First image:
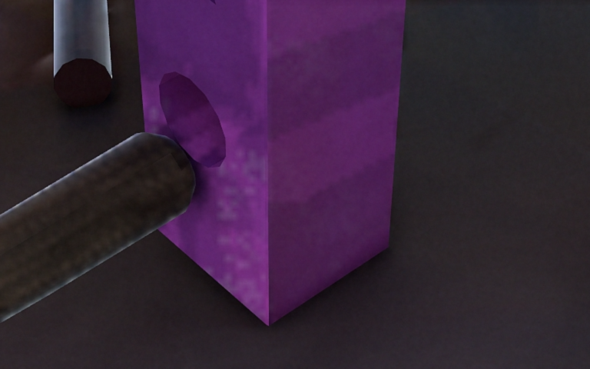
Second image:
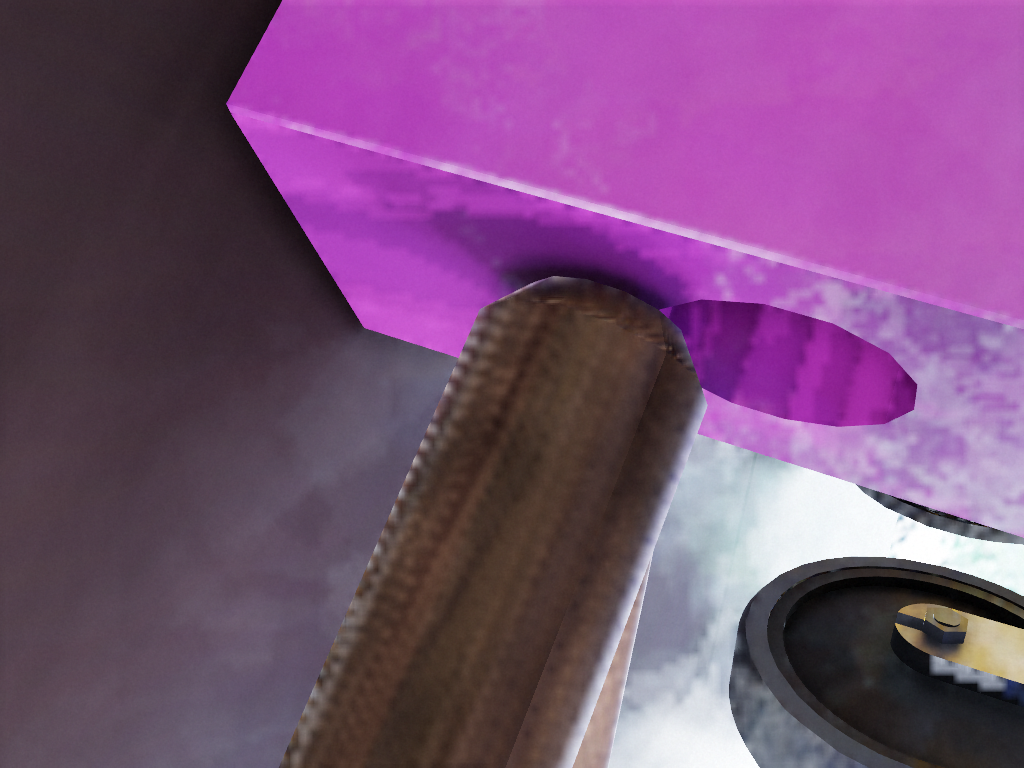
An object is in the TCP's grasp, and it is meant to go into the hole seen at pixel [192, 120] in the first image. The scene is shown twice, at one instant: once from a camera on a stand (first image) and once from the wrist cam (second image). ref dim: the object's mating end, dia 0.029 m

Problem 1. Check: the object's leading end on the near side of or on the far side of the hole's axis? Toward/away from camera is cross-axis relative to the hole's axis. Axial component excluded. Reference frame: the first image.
Far side
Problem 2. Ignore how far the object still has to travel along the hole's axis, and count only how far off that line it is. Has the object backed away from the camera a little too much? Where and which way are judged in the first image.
Yes
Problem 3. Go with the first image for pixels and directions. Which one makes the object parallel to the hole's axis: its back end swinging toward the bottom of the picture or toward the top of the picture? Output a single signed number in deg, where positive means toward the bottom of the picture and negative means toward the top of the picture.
-1
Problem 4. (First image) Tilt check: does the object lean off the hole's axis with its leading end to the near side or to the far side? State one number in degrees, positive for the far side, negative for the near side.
-1
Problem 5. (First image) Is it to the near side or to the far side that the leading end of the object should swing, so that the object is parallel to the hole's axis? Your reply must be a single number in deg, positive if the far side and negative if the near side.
1
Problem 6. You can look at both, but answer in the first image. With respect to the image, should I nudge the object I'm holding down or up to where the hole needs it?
up
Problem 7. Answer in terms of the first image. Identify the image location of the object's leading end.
[176, 163]
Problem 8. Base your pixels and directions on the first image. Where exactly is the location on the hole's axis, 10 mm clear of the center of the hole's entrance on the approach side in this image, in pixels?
[166, 134]
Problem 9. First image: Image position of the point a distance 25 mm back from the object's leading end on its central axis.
[112, 201]
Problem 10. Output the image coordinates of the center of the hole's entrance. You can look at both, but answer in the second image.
[775, 368]
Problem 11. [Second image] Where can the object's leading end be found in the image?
[606, 320]
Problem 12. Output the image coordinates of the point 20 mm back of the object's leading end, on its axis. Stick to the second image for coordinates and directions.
[544, 472]
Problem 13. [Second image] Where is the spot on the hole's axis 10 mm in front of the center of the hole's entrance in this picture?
[752, 443]
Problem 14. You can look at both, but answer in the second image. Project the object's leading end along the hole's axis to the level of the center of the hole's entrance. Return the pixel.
[614, 300]
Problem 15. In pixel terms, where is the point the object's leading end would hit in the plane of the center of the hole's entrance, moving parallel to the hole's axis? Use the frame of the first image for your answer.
[182, 159]
